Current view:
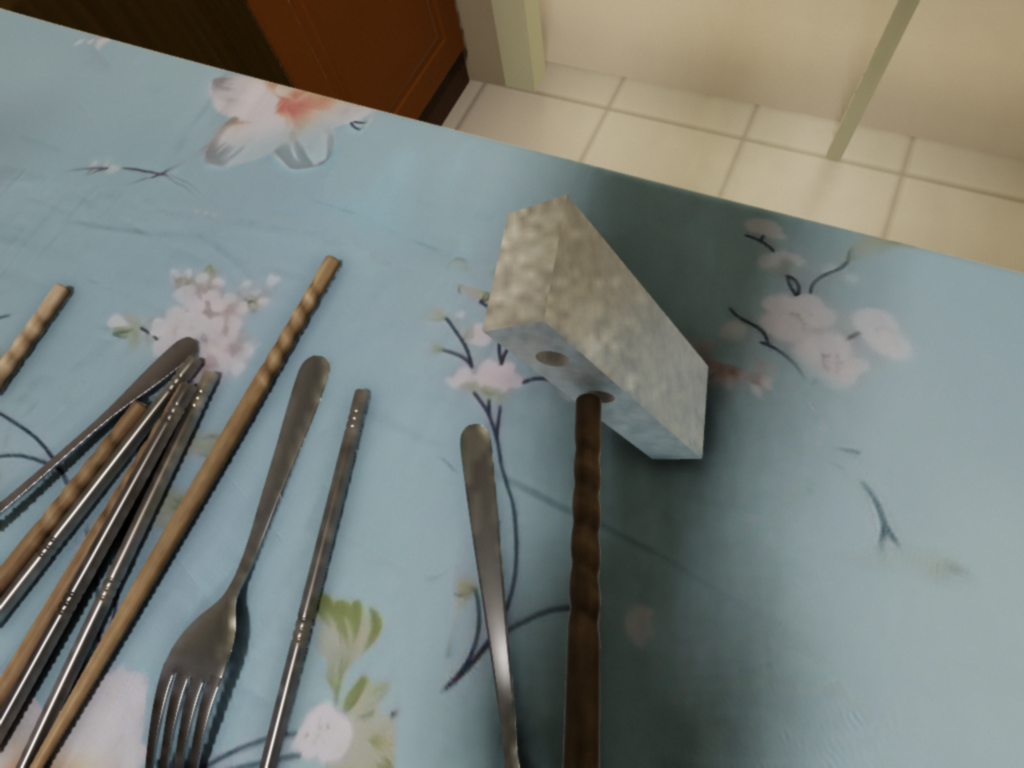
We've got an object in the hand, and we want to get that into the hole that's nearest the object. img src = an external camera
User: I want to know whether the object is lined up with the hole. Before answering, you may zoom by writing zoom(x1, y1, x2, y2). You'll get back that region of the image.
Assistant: zoom(520, 350, 670, 500)
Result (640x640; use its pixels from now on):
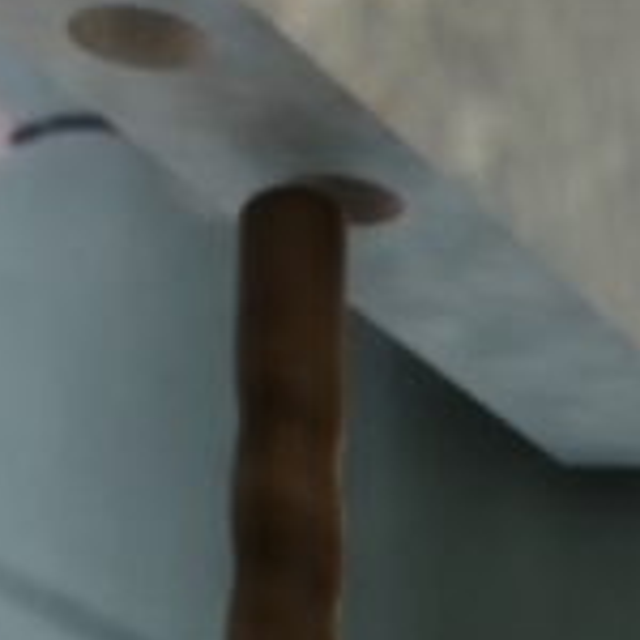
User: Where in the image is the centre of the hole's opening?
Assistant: x=339, y=200
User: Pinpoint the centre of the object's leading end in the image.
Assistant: x=292, y=209
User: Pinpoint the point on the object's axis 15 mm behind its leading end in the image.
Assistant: x=288, y=395
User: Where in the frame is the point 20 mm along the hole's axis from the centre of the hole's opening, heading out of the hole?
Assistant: x=303, y=462
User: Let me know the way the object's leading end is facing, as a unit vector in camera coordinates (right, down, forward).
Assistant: [0.09, -0.82, 0.56]
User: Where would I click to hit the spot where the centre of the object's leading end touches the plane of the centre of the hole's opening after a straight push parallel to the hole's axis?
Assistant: x=299, y=162
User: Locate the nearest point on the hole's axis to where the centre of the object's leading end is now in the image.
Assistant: x=332, y=246
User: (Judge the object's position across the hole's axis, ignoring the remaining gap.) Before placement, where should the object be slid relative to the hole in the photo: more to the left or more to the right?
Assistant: It should be slid more to the right.
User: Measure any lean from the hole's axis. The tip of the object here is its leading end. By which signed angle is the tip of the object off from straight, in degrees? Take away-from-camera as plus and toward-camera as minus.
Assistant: +12°
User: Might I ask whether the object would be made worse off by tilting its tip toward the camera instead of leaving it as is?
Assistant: No
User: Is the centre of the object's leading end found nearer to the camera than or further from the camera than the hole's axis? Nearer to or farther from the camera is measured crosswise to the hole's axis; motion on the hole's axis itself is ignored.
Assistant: nearer
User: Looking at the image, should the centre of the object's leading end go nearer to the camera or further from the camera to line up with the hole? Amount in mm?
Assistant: 6.1 mm further
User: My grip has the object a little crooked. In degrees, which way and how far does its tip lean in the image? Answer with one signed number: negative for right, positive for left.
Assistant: 6°
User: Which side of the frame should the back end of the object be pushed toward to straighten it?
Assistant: Left
